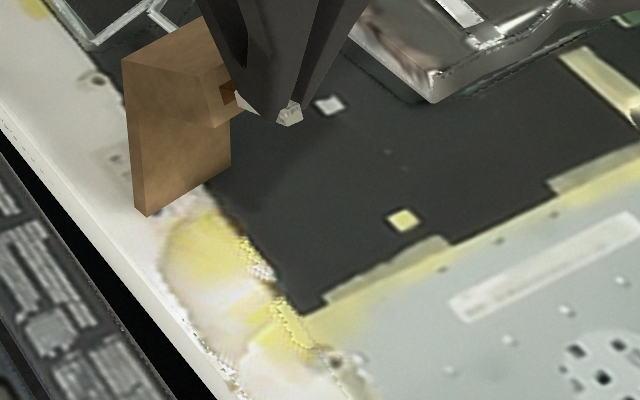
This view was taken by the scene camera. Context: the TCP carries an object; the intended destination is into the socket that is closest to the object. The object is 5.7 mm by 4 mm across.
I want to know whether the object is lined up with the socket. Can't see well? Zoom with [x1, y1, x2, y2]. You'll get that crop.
[210, 10, 360, 160]
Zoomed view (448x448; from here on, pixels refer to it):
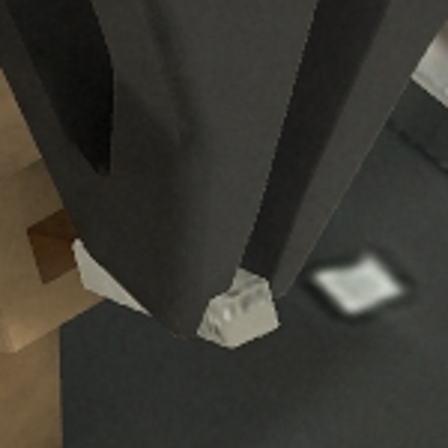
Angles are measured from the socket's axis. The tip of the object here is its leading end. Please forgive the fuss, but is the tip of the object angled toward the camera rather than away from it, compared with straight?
No
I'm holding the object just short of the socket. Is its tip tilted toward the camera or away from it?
Away from the camera.
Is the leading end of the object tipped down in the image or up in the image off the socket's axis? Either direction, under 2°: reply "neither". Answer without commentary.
Up
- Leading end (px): x=106, y=251
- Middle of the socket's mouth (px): x=66, y=239
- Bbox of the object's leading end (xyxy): [69, 214, 142, 288]
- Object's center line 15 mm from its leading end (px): x=204, y=296
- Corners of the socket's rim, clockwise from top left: x=25, y=229, x=89, y=192, x=106, y=249, x=43, y=286
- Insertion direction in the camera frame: [-0.65, -0.19, 0.74]
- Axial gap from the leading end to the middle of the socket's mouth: 5 mm
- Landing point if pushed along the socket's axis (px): x=68, y=242
